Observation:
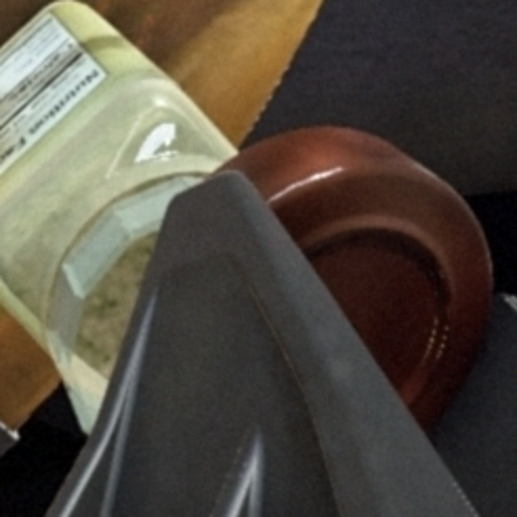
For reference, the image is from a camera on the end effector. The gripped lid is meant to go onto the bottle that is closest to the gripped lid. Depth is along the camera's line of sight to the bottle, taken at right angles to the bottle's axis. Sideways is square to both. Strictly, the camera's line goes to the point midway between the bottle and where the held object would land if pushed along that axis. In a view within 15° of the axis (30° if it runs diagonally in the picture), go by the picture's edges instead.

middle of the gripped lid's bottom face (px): [297, 288]
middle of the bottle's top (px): [203, 336]
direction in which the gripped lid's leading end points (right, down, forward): [-0.39, -0.24, 0.89]
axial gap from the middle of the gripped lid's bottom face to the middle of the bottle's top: 7 mm
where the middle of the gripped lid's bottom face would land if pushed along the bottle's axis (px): [277, 266]

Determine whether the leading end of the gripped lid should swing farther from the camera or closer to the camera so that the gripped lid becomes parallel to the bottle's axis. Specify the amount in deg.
4° farther

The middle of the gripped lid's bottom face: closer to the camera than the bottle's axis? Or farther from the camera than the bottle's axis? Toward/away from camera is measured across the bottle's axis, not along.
closer

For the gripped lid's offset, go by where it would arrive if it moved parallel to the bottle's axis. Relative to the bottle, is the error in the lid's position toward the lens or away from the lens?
Toward the lens
